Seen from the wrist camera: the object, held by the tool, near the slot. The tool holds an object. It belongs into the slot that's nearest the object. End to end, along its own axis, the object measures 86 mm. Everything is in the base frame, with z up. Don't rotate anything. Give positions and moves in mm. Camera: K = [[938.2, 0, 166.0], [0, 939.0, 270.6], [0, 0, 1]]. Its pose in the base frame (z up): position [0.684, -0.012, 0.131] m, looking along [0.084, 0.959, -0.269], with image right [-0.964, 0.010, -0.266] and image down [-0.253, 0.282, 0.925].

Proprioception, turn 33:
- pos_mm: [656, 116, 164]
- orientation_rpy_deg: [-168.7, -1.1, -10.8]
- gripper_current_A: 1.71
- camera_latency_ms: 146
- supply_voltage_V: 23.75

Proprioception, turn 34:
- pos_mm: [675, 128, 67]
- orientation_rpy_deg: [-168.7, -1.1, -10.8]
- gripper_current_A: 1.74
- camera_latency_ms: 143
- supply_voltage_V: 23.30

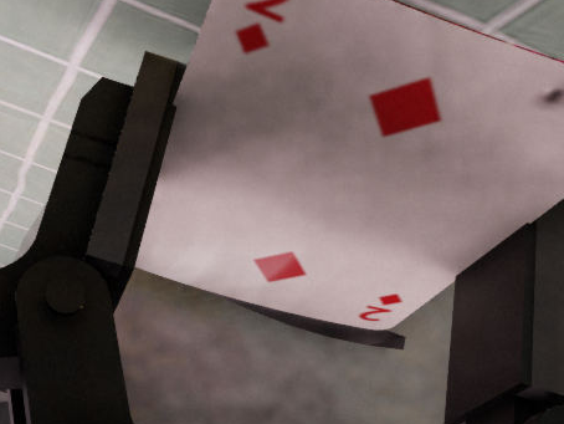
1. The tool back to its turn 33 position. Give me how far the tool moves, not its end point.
[-19, -12, 97]
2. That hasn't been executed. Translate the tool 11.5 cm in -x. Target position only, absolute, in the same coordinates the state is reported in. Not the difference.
[560, 128, 67]
